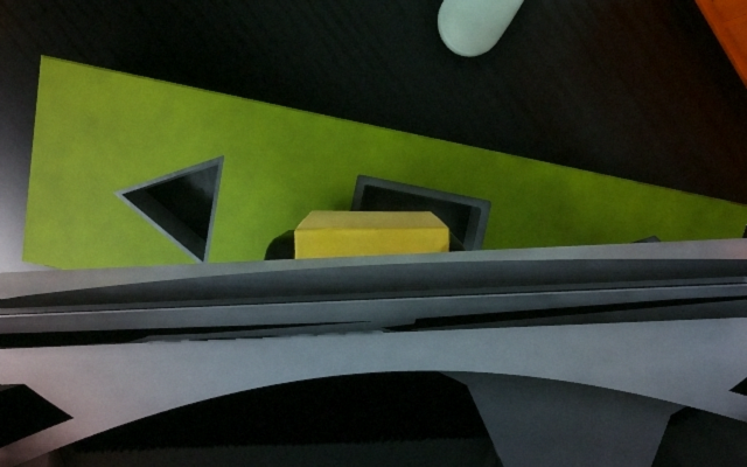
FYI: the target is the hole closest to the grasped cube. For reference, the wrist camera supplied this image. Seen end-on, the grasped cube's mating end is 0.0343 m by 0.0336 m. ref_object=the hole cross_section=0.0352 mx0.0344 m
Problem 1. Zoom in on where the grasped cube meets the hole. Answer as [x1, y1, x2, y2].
[230, 97, 600, 467]
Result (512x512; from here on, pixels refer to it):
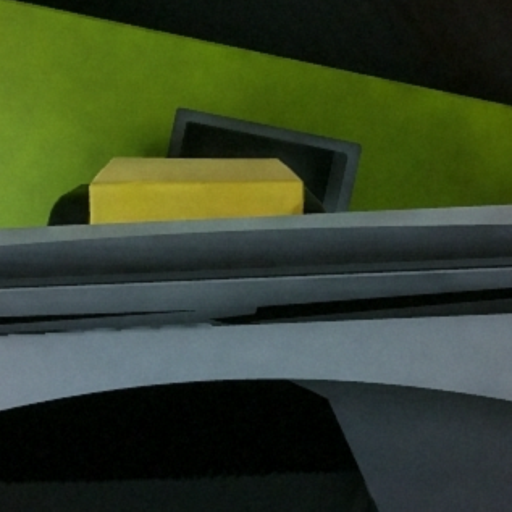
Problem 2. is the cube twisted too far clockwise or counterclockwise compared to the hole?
counterclockwise
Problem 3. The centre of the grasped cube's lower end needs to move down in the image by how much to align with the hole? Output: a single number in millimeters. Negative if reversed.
-3.2
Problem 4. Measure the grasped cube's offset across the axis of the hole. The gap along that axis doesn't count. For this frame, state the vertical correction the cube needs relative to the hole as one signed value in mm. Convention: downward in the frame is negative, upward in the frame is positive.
+3.2 mm
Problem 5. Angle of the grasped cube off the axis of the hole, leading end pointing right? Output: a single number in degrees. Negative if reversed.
-1
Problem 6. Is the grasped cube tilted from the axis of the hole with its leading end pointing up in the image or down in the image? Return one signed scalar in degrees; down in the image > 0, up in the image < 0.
1
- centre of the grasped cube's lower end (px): (197, 238)
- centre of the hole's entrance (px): (251, 217)
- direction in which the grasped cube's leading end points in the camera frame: [-0.01, -0.16, 0.99]
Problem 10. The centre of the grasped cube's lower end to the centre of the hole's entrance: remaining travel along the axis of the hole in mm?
Unclear from nearly end-on: about 3 to 20 mm. A side view would help.
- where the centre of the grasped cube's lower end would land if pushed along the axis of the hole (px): (197, 231)
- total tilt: 1 deg
